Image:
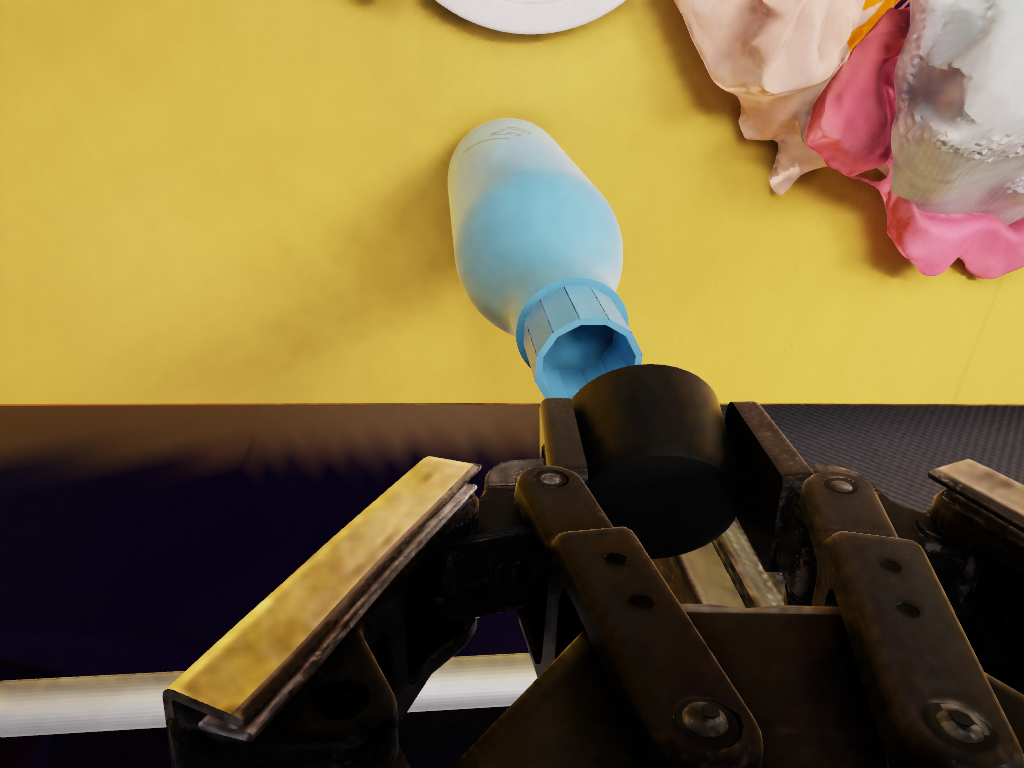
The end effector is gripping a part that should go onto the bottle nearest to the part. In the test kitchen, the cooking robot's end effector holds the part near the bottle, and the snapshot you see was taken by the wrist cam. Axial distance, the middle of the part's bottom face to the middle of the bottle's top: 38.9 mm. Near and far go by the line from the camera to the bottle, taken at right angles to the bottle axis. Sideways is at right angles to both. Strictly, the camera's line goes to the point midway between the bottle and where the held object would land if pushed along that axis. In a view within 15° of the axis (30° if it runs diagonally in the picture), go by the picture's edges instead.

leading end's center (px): x=640, y=422
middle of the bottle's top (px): x=588, y=368
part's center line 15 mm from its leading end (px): x=648, y=469
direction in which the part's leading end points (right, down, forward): [0.01, -0.68, 0.73]
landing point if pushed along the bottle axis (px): x=604, y=351
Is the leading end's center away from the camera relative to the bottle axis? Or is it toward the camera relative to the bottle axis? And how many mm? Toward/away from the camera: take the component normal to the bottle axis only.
2.9 mm toward
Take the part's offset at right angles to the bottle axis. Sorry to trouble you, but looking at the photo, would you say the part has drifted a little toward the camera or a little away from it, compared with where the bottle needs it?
toward
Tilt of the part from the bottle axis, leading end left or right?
right
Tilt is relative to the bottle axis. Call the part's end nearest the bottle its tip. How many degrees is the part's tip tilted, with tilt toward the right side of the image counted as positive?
12°
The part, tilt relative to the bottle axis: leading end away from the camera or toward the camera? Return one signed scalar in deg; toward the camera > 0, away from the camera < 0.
10
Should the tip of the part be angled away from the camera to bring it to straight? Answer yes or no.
yes
